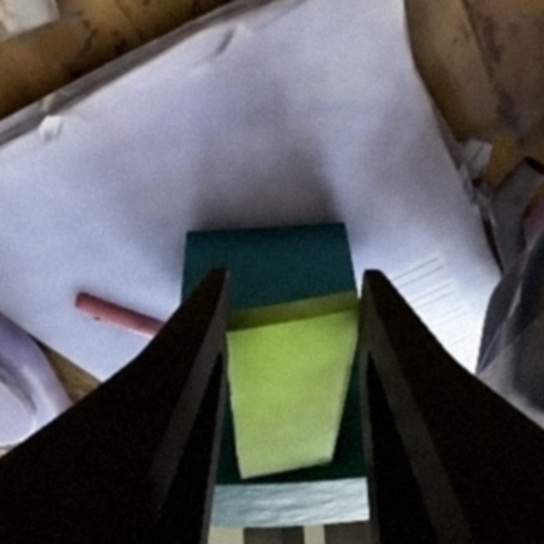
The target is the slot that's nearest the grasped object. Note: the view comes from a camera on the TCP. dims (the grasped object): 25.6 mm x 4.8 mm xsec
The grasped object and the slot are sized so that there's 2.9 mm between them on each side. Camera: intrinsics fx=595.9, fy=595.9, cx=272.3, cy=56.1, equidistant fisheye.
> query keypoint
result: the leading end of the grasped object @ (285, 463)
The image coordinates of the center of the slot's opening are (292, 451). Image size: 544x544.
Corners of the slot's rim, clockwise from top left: (237, 437), (345, 431), (349, 463), (237, 469)
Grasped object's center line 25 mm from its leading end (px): (286, 427)
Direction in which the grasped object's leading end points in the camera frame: [0.00, 0.87, 0.49]
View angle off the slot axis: 22 deg
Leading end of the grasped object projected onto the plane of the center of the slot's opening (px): (284, 464)

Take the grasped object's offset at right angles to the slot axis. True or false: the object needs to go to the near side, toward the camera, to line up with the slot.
False

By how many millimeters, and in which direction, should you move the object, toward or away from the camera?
4 mm away from the camera

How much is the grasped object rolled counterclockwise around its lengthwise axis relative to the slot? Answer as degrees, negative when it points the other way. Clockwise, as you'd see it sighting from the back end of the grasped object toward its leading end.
+10

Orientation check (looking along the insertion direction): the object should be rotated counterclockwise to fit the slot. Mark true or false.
False

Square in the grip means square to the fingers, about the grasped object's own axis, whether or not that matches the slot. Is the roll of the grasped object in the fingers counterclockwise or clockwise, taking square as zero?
Counterclockwise

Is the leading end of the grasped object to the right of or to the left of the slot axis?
Left

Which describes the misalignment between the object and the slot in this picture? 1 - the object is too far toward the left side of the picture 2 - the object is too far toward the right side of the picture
1
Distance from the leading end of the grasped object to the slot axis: 5 mm
